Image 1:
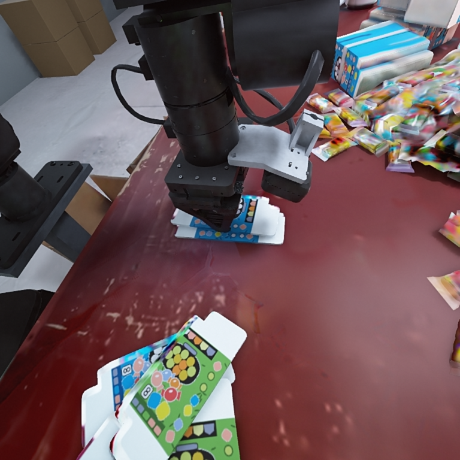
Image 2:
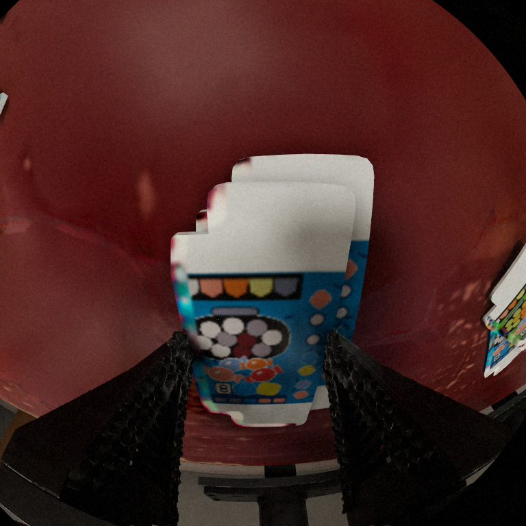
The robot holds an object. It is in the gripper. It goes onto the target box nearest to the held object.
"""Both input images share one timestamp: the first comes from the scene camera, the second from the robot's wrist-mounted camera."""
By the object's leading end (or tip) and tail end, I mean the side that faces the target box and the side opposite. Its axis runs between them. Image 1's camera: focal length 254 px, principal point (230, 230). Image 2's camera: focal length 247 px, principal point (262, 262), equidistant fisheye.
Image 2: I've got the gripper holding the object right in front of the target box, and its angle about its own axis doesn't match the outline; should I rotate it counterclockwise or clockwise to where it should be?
Rotate it 4° counterclockwise.
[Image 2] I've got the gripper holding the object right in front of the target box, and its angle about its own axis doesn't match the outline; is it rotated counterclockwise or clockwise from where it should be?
It's rotated 4° clockwise from where it should be.
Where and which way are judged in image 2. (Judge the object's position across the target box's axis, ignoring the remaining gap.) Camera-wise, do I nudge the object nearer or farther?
nearer
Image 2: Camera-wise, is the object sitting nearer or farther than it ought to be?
farther
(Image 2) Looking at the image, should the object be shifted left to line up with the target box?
No
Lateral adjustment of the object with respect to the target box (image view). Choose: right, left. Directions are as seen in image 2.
Right
